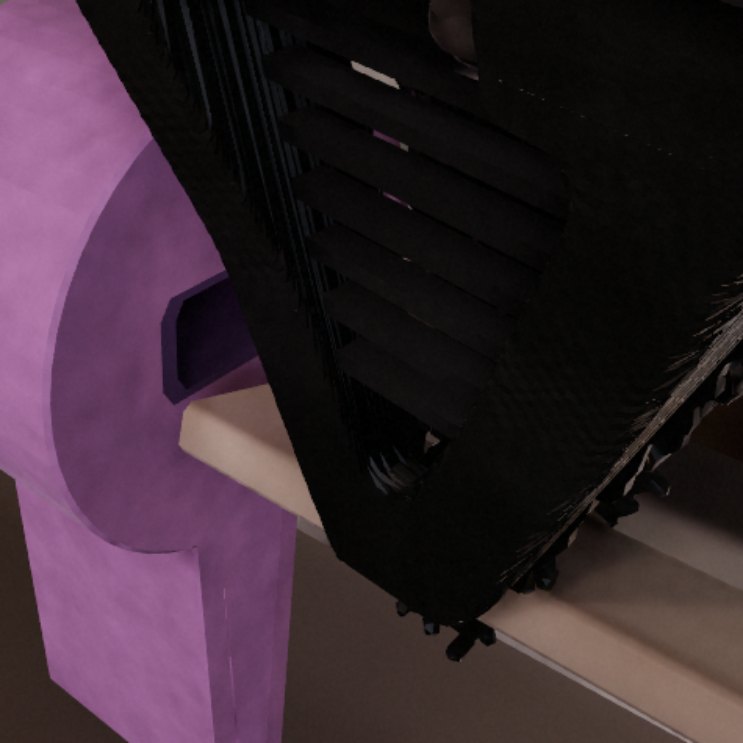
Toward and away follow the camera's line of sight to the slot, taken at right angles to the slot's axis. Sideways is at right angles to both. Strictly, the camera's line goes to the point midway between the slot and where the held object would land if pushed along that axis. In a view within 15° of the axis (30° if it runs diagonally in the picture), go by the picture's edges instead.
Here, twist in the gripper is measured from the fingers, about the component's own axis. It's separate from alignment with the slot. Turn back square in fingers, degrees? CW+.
-16°

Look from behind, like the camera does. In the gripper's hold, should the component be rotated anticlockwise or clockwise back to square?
It should be rotated anticlockwise by 16 degrees.

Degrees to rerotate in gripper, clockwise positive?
-16°

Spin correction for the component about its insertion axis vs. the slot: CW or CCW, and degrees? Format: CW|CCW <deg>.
CCW 15

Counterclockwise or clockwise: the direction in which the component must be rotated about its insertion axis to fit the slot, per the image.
counterclockwise

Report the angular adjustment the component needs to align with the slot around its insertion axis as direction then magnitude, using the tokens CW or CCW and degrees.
CCW 15

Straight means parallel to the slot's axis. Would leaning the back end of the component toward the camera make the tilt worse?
Yes

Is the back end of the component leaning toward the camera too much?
Yes

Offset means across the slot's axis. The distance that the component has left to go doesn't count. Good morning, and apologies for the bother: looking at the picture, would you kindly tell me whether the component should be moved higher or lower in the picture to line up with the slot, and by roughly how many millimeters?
Higher, by 11 mm

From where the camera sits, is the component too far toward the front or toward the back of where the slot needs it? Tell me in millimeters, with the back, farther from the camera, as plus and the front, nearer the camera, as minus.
-4 mm
